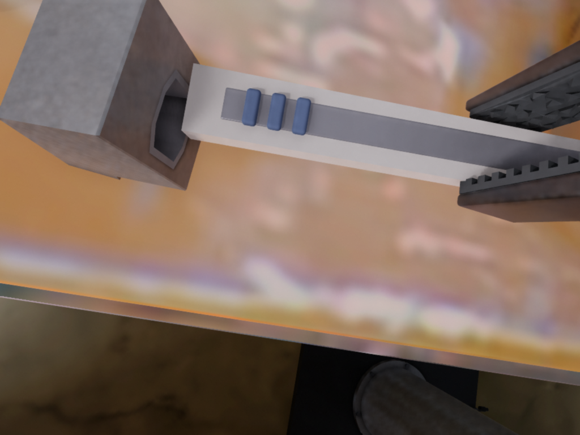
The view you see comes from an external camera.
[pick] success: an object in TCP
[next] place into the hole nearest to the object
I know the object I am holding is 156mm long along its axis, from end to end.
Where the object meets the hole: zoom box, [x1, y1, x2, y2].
[50, 0, 400, 350]
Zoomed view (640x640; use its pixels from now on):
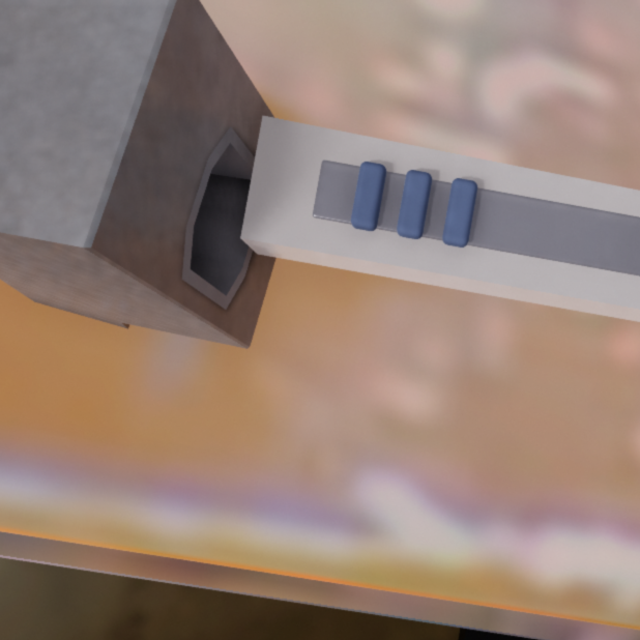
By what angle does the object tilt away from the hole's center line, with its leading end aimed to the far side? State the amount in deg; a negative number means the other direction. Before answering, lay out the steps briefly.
If it were straight, the object would be seen about 61° from end-on
It's seen about 74° from end-on
Its back end leans 74 - 61 = 13° to the far side, so its leading end points to the near side
Answer: -13
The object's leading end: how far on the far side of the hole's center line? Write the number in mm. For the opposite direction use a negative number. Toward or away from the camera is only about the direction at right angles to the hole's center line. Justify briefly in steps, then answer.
Leading end at (259,187), hole at (228,222)
Gap along the axis ≈ 4.0 mm
Pushed straight in, it lands at (237,184)
Its miss has a component of 6.1 px to the far side
Scale that way ≈ 3.39 px/mm
Offset = 6.1 / 3.39 = 1.8 mm
Answer: 1.8
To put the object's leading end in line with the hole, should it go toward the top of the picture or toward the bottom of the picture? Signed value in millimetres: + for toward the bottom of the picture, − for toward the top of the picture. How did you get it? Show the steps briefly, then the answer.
Leading end at (259,187), hole at (228,222)
Gap along the axis ≈ 4.0 mm
Pushed straight in, it lands at (237,184)
Its miss has a component of 38.8 px toward the top of the picture
Scale that way ≈ 6.46 px/mm
Offset = 38.8 / 6.46 = 6.0 mm
Answer: 6.0
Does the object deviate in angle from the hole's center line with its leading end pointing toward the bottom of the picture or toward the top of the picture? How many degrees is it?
1° up
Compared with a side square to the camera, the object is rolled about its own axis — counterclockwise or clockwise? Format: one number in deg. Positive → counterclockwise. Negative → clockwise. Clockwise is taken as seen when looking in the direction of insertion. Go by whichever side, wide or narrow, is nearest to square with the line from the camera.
-16
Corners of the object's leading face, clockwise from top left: (262,115), (277,142), (257,254), (240,238)
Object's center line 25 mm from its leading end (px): (414,215)
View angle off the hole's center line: 59°
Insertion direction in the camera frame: [-0.96, -0.20, 0.19]
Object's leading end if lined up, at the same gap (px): (250,226)
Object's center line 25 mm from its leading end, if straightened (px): (409,210)
